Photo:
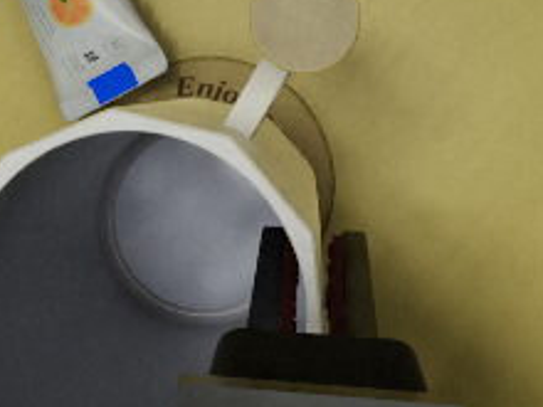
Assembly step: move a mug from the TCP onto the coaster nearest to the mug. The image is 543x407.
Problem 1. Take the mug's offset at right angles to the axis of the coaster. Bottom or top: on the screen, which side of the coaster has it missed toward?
bottom
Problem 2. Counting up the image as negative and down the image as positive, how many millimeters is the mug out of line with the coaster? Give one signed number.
+7.9 mm
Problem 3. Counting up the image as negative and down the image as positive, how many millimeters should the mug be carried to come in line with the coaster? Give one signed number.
-7.9 mm
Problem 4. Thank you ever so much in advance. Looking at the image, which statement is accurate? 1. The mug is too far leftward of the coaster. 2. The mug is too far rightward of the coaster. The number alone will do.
2
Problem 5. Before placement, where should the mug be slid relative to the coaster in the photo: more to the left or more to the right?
It should be slid more to the left.
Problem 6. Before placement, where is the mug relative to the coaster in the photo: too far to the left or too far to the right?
It's too far to the right.
